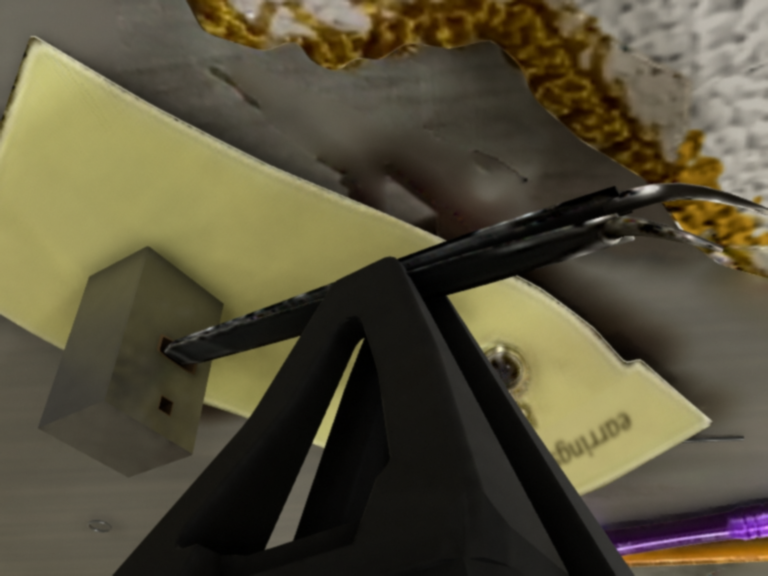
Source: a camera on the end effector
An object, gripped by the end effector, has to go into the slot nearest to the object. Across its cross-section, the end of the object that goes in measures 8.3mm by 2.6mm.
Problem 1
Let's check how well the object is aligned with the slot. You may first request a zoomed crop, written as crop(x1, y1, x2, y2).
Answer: crop(100, 280, 270, 450)
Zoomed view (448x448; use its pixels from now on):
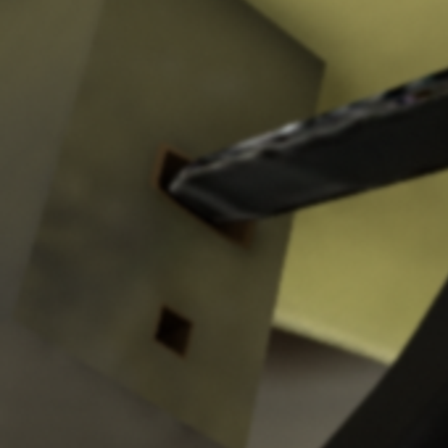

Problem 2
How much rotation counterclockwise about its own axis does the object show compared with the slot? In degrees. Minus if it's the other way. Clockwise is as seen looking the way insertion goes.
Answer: 1

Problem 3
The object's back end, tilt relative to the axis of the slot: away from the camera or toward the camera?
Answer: toward

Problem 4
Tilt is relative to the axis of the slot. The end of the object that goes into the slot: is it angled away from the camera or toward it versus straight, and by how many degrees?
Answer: Away from the camera, 5°

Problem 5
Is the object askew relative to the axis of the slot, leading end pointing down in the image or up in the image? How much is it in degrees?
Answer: up, 4 degrees

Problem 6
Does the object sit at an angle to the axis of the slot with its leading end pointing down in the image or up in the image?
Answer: up

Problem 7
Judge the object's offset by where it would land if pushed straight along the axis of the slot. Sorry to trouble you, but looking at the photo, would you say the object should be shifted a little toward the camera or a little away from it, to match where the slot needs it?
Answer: away

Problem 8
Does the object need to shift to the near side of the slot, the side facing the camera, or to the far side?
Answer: far
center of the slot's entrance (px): x=205, y=196
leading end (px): x=197, y=199
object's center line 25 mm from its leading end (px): x=407, y=134
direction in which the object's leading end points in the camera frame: [-0.80, 0.25, 0.55]
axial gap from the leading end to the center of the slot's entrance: 3 mm
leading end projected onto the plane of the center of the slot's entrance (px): x=171, y=210
